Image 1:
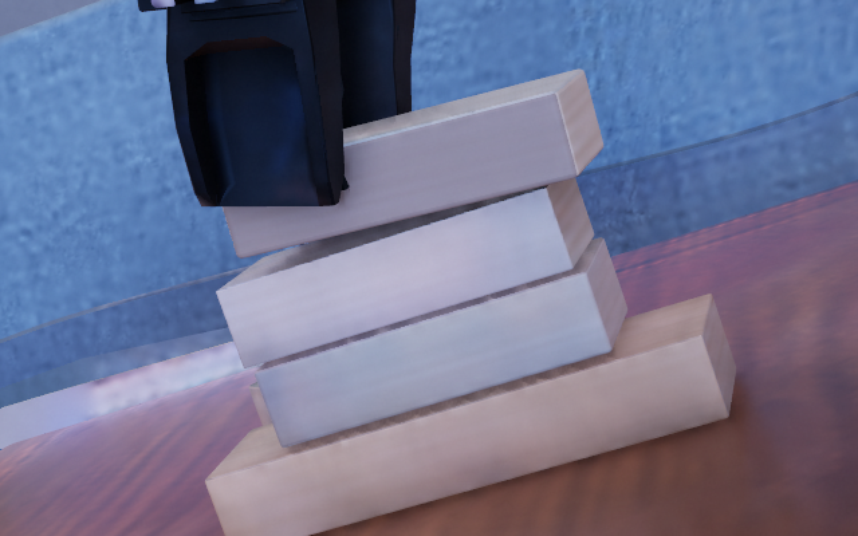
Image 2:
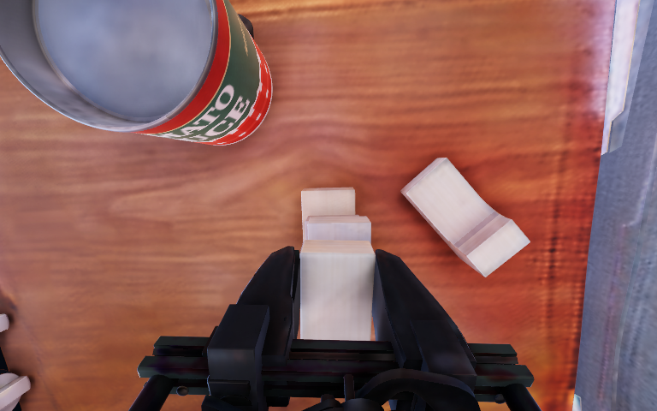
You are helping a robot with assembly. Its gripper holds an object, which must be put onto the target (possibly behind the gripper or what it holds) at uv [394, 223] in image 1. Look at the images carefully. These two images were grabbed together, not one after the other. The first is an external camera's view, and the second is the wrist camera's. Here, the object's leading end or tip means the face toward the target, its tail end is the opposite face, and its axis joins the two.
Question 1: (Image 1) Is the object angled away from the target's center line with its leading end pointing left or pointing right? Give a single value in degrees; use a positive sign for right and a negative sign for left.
-4

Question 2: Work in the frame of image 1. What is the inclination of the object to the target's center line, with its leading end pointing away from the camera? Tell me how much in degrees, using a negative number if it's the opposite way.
+1

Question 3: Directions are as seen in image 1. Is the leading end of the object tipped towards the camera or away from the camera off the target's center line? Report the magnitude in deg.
Away, 1°

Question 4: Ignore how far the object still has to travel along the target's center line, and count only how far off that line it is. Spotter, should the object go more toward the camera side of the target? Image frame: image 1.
No

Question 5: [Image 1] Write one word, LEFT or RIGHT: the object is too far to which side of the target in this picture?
RIGHT

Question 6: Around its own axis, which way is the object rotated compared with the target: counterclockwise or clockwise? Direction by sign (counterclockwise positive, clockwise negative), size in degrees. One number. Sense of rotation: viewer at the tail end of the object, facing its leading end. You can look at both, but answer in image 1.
-2

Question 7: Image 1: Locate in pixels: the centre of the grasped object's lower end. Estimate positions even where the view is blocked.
(423, 203)

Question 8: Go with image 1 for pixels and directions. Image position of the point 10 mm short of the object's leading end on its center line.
(408, 147)

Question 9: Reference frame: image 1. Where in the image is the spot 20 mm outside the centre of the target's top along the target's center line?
(356, 115)

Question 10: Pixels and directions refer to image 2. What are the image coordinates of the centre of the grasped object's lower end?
(335, 300)

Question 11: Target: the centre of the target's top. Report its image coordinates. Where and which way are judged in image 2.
(339, 285)

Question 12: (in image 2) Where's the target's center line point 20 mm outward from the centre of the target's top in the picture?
(341, 309)

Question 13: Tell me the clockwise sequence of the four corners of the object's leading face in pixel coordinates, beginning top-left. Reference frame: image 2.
(303, 239), (370, 240), (364, 356), (304, 354)

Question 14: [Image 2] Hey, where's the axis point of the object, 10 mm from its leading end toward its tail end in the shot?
(335, 314)

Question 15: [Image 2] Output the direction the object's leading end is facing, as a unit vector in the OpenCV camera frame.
[0.01, -0.23, 0.97]

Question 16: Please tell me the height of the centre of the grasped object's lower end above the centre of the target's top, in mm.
2 mm

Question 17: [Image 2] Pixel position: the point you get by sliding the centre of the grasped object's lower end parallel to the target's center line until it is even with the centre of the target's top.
(335, 298)

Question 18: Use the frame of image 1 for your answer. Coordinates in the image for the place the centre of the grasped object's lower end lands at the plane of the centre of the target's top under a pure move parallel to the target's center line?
(427, 214)

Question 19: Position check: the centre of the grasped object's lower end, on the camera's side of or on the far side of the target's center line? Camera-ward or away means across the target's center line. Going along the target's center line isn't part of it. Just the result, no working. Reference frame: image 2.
Far side
